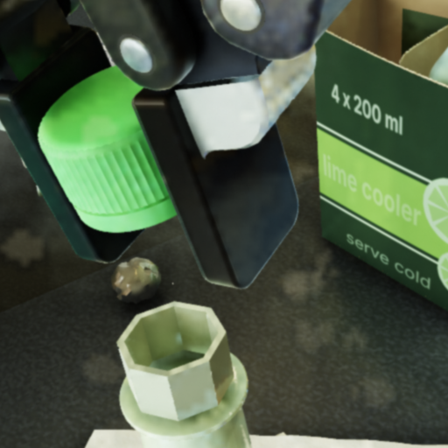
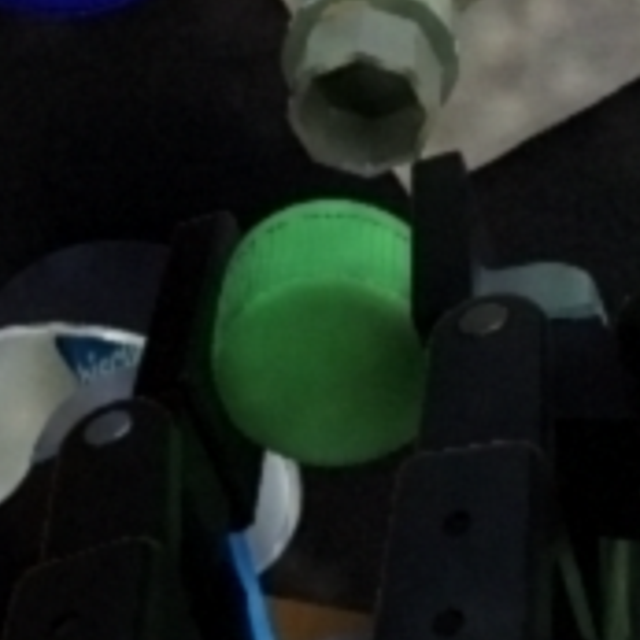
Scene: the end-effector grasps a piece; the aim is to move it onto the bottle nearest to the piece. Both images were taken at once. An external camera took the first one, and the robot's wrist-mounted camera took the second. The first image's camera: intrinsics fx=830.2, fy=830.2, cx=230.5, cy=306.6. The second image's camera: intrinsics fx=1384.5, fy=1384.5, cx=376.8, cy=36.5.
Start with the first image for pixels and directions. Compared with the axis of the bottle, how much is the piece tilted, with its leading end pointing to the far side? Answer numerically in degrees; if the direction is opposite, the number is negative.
0

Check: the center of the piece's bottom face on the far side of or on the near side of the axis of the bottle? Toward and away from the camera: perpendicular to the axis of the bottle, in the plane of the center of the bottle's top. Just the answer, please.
far side

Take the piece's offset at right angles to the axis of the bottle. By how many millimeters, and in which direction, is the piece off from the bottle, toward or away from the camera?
1.1 mm away from the camera

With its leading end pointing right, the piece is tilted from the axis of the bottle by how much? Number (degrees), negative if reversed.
12
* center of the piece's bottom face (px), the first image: (149, 180)
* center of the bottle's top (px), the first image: (170, 336)
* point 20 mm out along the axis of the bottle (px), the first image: (151, 253)
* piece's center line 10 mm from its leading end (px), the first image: (126, 130)
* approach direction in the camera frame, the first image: [0.12, 0.75, 0.65]
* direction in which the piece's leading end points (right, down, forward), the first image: [0.31, 0.69, 0.65]
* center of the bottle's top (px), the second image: (362, 115)
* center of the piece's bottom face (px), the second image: (333, 296)
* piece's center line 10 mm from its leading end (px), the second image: (331, 345)
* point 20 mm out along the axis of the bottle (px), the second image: (346, 206)
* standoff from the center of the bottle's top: 33.8 mm
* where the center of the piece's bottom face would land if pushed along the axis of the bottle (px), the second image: (360, 131)
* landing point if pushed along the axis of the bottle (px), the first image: (181, 330)

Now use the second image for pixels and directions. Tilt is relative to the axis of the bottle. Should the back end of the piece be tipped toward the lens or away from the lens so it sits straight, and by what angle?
Away from the lens, 11°

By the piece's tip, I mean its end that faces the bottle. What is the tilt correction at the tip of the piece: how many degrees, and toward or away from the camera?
11° toward the camera
